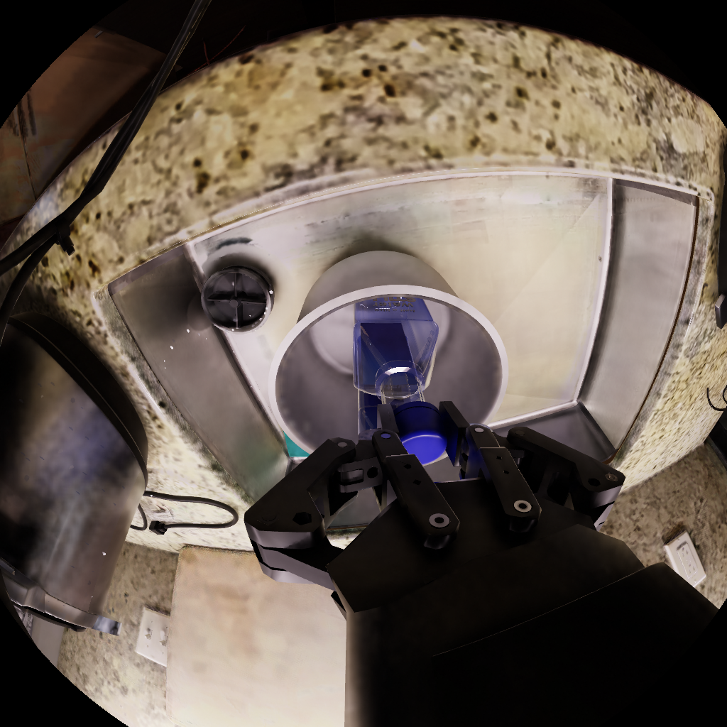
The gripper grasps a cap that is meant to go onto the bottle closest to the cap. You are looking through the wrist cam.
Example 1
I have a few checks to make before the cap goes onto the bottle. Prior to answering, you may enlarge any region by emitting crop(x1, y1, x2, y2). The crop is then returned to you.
crop(360, 370, 480, 490)
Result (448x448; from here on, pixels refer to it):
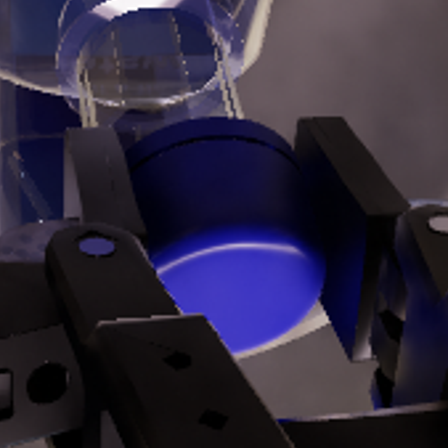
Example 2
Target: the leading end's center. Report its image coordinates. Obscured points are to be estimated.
(202, 191)
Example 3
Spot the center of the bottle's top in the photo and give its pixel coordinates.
(167, 153)
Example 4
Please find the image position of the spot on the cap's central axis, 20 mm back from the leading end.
(222, 289)
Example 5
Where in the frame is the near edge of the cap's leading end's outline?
(188, 119)
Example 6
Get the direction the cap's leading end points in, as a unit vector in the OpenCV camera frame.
[-0.03, -0.56, 0.83]
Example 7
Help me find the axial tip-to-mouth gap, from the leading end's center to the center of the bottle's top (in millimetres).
3.0 mm
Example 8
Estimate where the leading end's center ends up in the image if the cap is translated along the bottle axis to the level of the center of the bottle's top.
(199, 178)
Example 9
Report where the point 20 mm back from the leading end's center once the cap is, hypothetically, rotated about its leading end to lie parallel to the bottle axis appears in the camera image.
(222, 291)
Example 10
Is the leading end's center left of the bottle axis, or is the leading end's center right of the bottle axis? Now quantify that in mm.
right, 4.1 mm
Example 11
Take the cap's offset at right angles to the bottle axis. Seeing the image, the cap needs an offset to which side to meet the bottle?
The left
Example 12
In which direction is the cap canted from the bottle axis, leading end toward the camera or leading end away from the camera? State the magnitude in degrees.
away, 1°
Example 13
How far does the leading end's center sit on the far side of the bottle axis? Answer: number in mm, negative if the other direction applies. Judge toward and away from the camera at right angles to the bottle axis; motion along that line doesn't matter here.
7.1
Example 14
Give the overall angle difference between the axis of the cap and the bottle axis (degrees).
1°
